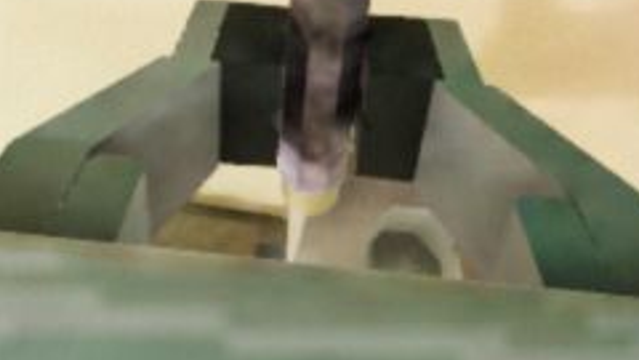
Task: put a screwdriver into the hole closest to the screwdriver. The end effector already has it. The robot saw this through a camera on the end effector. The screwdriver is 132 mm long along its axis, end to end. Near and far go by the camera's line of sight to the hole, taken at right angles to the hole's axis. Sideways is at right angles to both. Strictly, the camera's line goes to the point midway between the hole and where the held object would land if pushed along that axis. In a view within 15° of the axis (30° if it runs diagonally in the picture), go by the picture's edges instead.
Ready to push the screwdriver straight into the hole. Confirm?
No. Tilt the screwdriver's tail end 5° right and 19° closer to the camera, pivoting on its leading end. Shift the screwdriver 19.2 mm right and 1.7 mm closer to the camera. Then guide it straight in.
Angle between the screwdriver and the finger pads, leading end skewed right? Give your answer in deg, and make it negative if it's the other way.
0
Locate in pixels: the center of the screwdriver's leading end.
(309, 191)
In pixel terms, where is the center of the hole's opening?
(413, 256)
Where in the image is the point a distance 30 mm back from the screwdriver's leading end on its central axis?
(323, 50)
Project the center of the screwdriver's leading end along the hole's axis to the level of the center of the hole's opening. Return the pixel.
(308, 195)
